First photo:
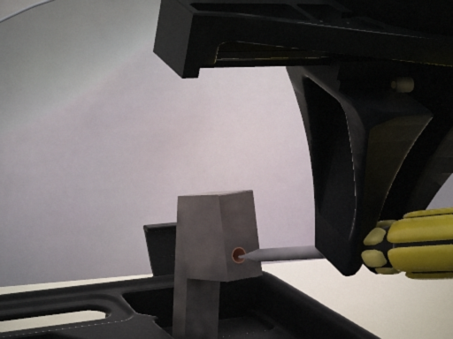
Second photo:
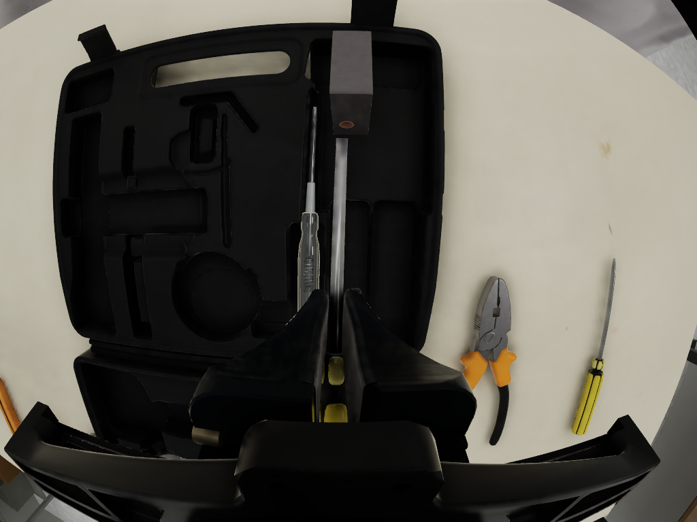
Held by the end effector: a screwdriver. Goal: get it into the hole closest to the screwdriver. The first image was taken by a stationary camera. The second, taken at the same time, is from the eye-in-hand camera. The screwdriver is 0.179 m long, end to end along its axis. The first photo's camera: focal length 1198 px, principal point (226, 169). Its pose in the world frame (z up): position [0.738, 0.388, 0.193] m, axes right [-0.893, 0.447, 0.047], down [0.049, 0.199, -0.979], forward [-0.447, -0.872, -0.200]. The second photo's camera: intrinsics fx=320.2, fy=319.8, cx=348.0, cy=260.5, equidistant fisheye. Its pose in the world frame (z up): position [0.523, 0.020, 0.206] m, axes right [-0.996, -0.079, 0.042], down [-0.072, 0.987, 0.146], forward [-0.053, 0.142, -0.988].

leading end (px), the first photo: (243, 256)
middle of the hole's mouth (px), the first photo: (238, 255)
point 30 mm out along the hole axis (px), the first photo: (278, 257)
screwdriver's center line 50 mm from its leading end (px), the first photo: (312, 252)
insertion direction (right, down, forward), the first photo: [-0.49, 0.04, 0.87]
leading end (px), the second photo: (342, 138)
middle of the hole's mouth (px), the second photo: (346, 124)
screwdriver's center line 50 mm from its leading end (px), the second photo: (338, 250)
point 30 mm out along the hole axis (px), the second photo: (345, 187)
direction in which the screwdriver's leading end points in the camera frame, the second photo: [0.03, -0.99, 0.15]
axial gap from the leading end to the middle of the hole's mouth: 7.2 mm
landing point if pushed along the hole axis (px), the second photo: (342, 124)
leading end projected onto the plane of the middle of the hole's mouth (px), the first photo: (234, 255)

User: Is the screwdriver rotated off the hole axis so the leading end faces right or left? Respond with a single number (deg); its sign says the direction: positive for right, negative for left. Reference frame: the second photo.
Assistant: 1

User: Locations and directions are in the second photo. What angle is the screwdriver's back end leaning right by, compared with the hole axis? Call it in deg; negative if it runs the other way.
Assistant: -1

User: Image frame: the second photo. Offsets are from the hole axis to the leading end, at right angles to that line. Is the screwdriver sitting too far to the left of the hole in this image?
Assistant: Yes

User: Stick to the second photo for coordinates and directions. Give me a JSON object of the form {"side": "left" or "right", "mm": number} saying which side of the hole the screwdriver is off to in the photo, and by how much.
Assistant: {"side": "left", "mm": 1.9}

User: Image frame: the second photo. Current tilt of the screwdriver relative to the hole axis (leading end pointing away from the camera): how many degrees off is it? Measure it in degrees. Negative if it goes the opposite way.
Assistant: 3

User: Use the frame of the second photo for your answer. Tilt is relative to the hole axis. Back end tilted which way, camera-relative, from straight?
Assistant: Toward the camera.
